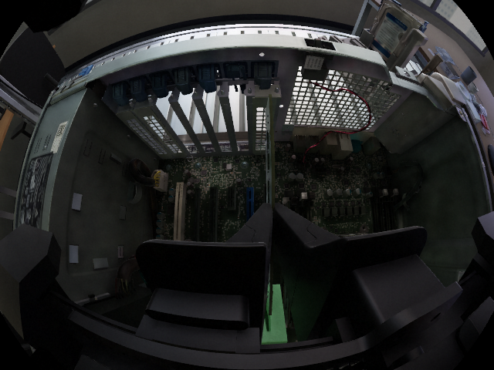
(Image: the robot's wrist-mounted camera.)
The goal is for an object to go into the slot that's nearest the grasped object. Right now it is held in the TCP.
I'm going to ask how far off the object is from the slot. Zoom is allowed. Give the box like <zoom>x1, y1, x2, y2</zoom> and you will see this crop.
<zoom>180, 130, 420, 370</zoom>
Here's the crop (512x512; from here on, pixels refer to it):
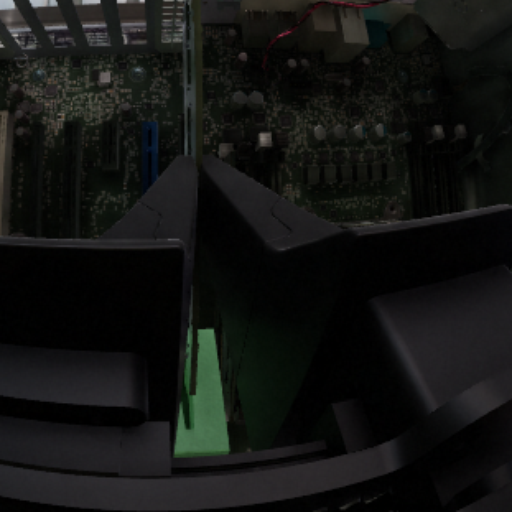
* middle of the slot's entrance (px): [186, 390]
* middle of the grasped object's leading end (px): [189, 365]
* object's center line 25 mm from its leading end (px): [191, 305]
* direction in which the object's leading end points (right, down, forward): [0.02, 1.00, 0.08]
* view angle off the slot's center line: 31°
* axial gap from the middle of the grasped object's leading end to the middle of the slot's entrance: 10.6 mm
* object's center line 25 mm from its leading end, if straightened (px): [193, 319]
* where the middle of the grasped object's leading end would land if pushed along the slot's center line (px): [187, 381]
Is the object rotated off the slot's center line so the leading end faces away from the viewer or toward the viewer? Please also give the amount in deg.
16° toward
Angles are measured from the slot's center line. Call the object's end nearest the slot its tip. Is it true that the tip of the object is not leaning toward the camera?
No
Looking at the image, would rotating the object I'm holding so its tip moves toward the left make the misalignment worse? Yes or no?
No
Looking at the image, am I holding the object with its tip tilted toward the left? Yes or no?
No
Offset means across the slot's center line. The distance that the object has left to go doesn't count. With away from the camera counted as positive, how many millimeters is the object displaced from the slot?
4.0 mm
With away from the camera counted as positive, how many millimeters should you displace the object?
-4.0 mm
